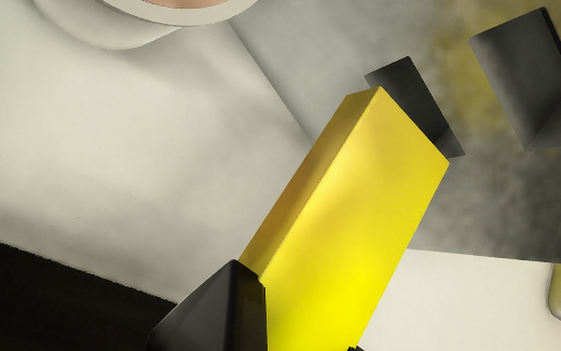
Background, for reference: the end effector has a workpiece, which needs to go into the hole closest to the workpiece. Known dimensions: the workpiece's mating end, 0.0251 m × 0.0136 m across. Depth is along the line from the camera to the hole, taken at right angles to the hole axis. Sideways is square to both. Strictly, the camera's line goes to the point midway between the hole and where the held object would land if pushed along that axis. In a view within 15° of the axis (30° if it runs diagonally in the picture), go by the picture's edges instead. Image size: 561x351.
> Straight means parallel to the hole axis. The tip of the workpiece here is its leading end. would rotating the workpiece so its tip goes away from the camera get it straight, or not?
yes
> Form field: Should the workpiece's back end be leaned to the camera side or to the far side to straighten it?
The back end should be leaned 8° to the camera side.
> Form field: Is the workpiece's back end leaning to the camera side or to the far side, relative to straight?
The back end leans 8° to the far side.
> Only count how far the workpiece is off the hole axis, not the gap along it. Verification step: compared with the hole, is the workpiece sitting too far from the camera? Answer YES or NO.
NO
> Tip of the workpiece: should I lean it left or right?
Right.
